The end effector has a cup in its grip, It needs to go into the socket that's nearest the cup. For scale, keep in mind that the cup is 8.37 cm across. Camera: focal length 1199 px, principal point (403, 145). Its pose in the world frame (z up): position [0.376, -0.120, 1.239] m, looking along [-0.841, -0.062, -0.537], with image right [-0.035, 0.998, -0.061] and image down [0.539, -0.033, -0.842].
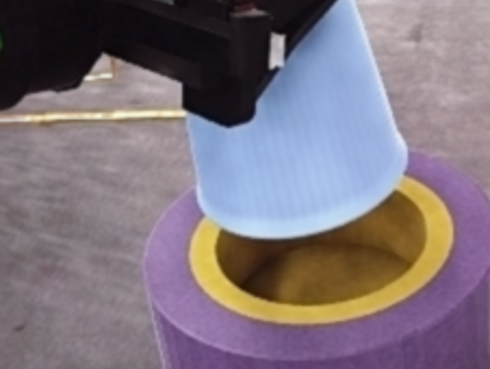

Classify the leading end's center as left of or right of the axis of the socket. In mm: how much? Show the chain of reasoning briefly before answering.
Leading end at (302, 172), socket at (321, 236)
Gap along the axis ≈ 25.1 mm
Pushed straight in, it lands at (309, 223)
Its miss has a component of 10.8 px left
Scale that way ≈ 2.51 px/mm
Offset = 10.8 / 2.51 = 4.3 mm
Answer: 4.3 mm left

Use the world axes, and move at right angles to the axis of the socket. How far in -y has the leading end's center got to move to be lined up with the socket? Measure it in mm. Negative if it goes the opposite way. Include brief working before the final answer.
Move right ≈ 4.3 mm, along [-0.17, 0.99, 0.00]
Move away from the camera ≈ -9.5 mm, along [-0.99, -0.17, 0.00]
y: 4.3 × 0.99 + -9.5 × -0.17 = 5.9 mm
Answer: -5.9

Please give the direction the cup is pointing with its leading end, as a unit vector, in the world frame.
[-0.03, 0.10, -0.99]

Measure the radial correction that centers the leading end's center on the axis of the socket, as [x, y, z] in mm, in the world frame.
[8.7, 5.9, 0.0]

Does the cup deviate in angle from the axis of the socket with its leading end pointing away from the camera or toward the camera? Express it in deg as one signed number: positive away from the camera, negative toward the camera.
+1

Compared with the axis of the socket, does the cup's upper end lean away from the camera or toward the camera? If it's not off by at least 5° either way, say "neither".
neither

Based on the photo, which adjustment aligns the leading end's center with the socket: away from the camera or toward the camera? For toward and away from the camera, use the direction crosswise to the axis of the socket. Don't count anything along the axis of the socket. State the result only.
toward

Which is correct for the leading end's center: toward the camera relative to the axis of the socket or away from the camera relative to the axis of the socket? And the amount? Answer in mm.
9.5 mm away

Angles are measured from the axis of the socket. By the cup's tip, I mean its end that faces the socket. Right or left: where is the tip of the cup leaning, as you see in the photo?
right

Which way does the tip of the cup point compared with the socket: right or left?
Right

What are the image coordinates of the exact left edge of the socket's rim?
(215, 250)

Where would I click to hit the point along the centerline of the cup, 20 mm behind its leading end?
(291, 130)

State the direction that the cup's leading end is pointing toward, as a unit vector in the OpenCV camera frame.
[0.16, 0.82, 0.55]

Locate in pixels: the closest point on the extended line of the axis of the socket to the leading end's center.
(315, 184)
